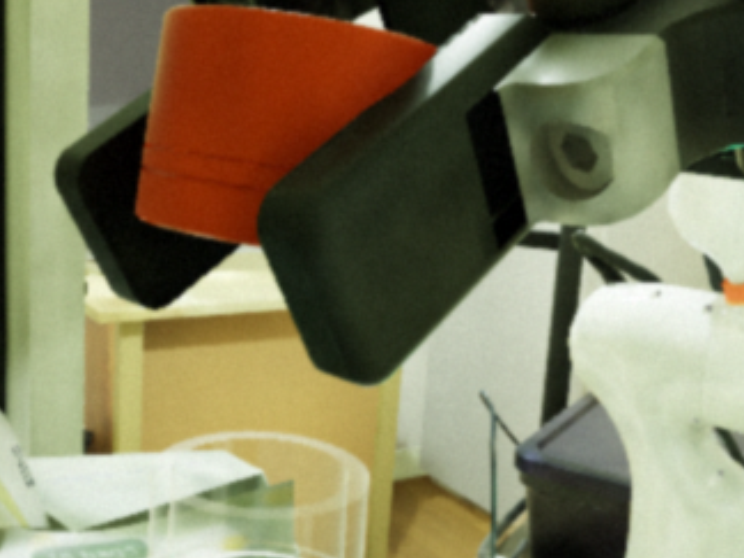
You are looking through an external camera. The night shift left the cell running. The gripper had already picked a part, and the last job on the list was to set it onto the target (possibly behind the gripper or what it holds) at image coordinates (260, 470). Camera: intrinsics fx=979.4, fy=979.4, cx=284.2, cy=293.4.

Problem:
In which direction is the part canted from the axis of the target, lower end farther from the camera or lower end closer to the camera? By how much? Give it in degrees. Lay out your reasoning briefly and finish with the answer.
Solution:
If it were straight, the part would be seen about 81° from end-on
It's seen about 85° from end-on
Its top leans 85 - 81 = 4° farther from the camera, so its lower end points closer to the camera
Answer: closer, 4°

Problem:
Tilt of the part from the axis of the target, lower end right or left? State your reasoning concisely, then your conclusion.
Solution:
Lower end at (275, 236)
20 mm back along its center line: (303, 56)
If it were straight, that would be at (284, 53)
The difference has a component of 19.1 px right
At about 9.18 px/mm, that's 19.1 / 9.18 = 2.1 mm
Its top leans asin(2.1 / 20) = 6° that way, so its lower end points left
Answer: left
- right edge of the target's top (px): (370, 475)
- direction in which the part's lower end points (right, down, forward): [-0.16, 0.98, 0.14]
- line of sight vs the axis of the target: 67°
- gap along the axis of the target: 28.2 mm
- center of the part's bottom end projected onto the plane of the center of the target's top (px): (263, 470)
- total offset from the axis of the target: 0.4 mm
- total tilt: 7°
